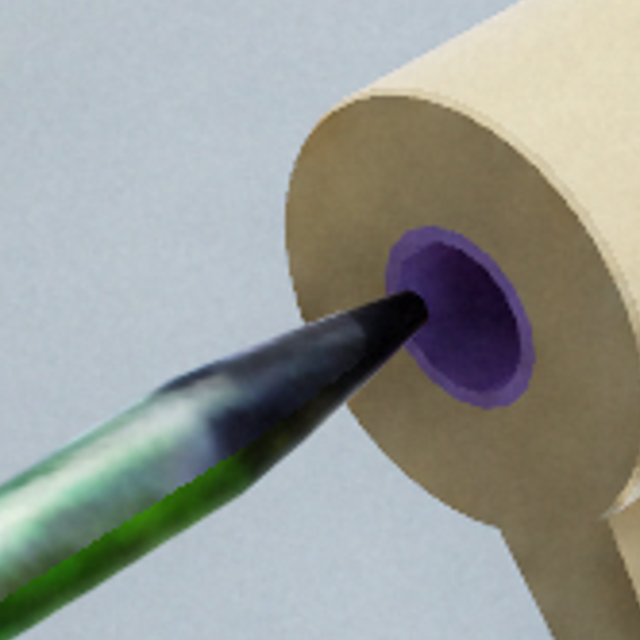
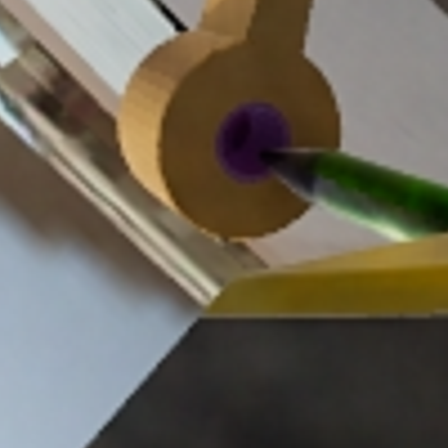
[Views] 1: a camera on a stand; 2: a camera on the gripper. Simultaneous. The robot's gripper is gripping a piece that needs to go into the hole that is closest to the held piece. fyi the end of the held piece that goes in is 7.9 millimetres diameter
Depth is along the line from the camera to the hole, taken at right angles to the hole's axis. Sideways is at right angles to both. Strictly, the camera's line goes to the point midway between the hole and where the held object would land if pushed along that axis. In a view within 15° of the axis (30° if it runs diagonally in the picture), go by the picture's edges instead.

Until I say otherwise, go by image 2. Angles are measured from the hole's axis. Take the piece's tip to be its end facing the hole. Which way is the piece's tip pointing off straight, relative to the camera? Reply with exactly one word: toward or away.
toward
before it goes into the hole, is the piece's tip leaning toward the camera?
yes
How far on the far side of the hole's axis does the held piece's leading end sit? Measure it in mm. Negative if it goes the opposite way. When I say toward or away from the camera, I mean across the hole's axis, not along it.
2
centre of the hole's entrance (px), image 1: [458, 317]
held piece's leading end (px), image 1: [424, 300]
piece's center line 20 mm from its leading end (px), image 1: [217, 430]
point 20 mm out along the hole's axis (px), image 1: [261, 437]
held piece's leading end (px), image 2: [263, 155]
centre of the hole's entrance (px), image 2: [253, 142]
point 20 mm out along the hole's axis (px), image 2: [306, 168]
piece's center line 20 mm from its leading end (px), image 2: [327, 179]
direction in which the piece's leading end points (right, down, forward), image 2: [-0.61, -0.17, 0.77]
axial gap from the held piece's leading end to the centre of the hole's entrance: 1 mm
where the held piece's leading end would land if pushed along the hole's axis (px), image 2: [261, 155]
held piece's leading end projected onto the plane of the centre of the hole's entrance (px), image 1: [430, 297]
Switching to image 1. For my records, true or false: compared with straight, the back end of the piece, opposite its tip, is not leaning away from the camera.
False
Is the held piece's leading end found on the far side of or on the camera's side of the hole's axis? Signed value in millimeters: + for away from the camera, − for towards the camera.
2
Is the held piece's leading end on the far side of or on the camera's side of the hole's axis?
far side
